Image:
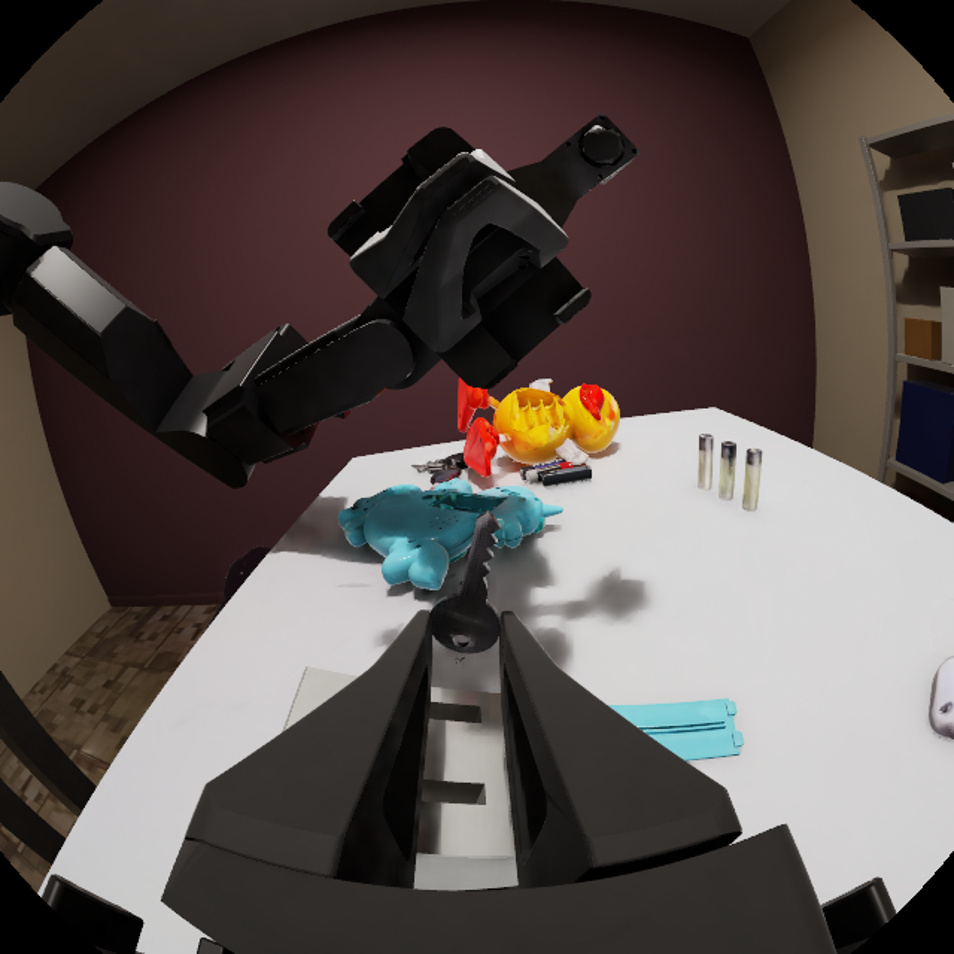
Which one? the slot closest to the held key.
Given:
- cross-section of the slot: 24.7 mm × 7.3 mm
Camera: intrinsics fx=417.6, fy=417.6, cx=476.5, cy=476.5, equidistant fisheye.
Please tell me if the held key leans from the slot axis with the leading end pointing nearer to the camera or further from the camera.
nearer

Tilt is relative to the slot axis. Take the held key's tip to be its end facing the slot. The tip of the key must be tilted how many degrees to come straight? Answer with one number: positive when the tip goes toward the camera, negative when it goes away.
-3.8°

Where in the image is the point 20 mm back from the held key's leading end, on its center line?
(471, 592)

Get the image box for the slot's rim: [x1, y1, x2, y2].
[404, 698, 481, 723]

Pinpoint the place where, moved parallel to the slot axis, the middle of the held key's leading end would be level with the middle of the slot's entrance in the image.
(444, 712)

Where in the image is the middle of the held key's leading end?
(458, 650)

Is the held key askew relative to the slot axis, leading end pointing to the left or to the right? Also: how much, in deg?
0.2° left

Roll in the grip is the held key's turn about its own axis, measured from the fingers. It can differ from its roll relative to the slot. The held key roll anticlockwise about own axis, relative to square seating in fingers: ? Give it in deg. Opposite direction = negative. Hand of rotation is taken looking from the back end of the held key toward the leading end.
-9.0

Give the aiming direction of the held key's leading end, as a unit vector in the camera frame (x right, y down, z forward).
[-0.19, 0.94, 0.29]

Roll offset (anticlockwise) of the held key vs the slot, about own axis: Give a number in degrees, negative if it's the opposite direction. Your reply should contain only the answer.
-10.8

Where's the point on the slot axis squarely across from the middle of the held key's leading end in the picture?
(457, 649)

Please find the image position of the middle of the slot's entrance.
(443, 711)
